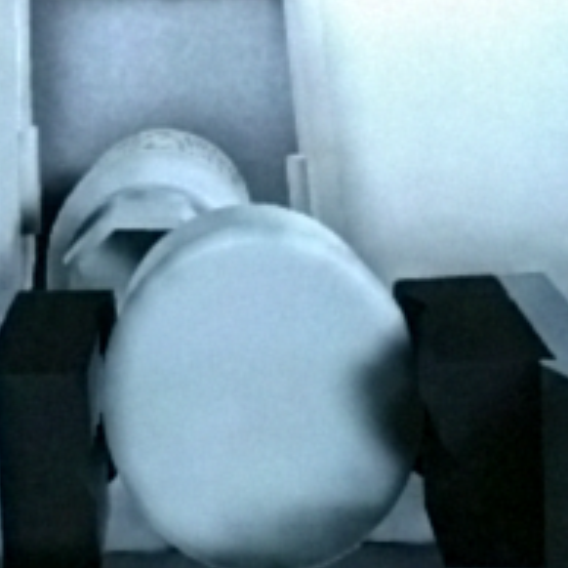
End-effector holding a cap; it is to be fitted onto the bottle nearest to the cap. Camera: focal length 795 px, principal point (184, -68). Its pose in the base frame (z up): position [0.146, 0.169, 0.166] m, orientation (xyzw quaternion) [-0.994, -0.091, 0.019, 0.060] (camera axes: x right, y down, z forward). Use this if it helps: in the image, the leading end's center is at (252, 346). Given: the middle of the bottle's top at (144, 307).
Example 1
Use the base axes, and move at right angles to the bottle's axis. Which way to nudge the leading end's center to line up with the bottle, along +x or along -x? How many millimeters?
-x, 12.4 mm

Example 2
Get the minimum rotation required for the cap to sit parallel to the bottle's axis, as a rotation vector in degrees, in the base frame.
[4, 0, 0]
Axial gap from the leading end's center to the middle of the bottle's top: 17.6 mm

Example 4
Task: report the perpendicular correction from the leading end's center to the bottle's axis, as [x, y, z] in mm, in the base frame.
[-12.4, -4.3, 0.0]

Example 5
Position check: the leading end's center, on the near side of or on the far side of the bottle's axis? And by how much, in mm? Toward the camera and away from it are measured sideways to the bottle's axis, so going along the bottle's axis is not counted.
Near side, 2.5 mm

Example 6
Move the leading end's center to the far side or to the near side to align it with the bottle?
Far side
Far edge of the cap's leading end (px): (248, 499)

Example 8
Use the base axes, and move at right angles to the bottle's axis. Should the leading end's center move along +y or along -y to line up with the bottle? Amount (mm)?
-y, 4.3 mm

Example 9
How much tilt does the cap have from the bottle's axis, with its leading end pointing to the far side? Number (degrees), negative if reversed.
4

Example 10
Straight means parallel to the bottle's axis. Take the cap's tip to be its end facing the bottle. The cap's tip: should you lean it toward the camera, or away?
toward
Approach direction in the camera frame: [0.03, 0.12, 0.99]
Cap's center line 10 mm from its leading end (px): (259, 380)
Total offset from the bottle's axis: 13.1 mm
